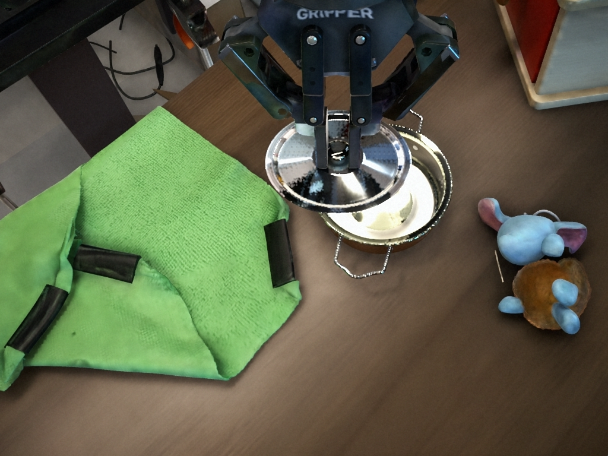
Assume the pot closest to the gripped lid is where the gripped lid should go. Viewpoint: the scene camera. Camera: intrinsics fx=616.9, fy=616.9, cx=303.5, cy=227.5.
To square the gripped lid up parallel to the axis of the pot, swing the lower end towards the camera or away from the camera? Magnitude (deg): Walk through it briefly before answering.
If it were straight, the gripped lid would be seen about 32° from end-on
It's seen about 45° from end-on
Its rear end leans 45 - 32 = 13° away from the camera, so its lower end points towards the camera
Answer: Away, 13 deg

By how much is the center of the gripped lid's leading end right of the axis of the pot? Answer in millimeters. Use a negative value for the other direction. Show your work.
Lower end at [337, 160], pot at [380, 181]
Gap along the axis ≈ 25.0 mm
Pushed straight on, it lands at [339, 179]
Its miss has a component of 41.1 px left
Scale that way ≈ 1.41 px/mm
Offset = 41.1 / 1.41 = 29.1 mm
Answer: -29.1

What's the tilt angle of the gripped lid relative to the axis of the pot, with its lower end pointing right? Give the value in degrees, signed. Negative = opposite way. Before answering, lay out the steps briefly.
Lower end at [337, 160]
10 mm back along its center line: [337, 149]
If it were straight, that would be at [337, 152]
The difference has a component of 0.8 px right
At about 1.51 px/mm, that's 0.8 / 1.51 = 0.5 mm
Its rear end leans asin(0.5 / 10) = 3° that way, so its lower end points left
Answer: -3

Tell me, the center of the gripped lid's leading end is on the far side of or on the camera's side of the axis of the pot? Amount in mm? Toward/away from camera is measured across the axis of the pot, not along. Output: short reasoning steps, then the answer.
Lower end at [337, 160], pot at [380, 181]
Gap along the axis ≈ 25.0 mm
Pushed straight on, it lands at [339, 179]
Its miss has a component of 3.9 px away from the camera
Scale that way ≈ 1.22 px/mm
Offset = 3.9 / 1.22 = 3.2 mm
Answer: Far side, 3.2 mm

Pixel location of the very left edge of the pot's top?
[310, 184]

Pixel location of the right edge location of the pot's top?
[453, 178]

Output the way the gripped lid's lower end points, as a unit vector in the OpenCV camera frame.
[0.04, 0.62, 0.78]
